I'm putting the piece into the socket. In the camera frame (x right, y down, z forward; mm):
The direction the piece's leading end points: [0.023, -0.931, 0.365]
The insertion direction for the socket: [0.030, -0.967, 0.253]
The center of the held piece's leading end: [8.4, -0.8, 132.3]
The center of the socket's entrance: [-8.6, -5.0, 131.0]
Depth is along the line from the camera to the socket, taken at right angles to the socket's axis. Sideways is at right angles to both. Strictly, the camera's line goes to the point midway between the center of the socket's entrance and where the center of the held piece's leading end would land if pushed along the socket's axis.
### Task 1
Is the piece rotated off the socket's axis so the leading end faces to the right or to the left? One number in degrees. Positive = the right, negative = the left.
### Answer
0
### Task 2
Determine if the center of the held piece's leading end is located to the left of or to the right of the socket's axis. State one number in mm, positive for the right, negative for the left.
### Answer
17
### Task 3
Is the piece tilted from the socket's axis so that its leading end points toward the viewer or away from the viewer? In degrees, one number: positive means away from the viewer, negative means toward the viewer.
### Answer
7
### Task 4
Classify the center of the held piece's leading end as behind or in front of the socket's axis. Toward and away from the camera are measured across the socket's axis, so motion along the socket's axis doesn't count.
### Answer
Behind
